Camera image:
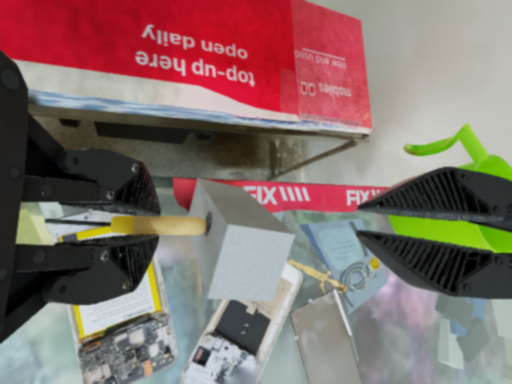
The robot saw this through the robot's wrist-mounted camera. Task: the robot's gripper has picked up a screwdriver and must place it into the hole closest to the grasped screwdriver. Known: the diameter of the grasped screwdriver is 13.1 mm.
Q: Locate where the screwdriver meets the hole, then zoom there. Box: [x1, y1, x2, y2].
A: [140, 180, 240, 280]
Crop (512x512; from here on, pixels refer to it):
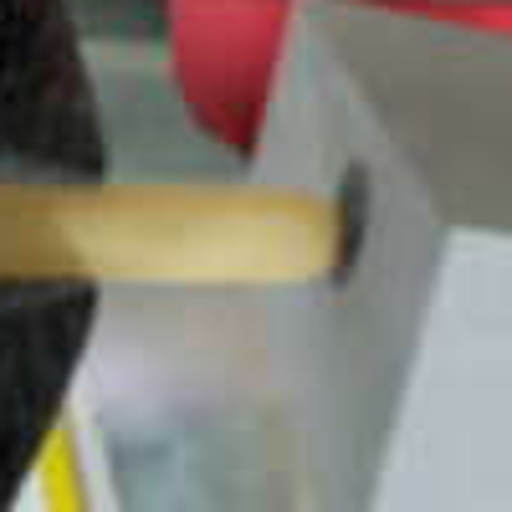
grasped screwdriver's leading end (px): [328, 236]
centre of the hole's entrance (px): [347, 223]
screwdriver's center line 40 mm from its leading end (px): [37, 231]
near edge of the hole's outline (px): [363, 225]
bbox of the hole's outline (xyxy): [330, 167, 365, 279]
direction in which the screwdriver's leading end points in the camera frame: [0.88, 0.07, 0.47]
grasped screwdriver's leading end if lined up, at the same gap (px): [328, 220]
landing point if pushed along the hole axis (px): [348, 239]

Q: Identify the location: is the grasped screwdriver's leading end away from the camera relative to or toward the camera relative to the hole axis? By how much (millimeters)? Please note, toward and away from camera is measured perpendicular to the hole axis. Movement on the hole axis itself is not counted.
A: Hard to tell from this view: somewhere between 7.0 mm toward and 6.0 mm away. A closer look or another angle would help.
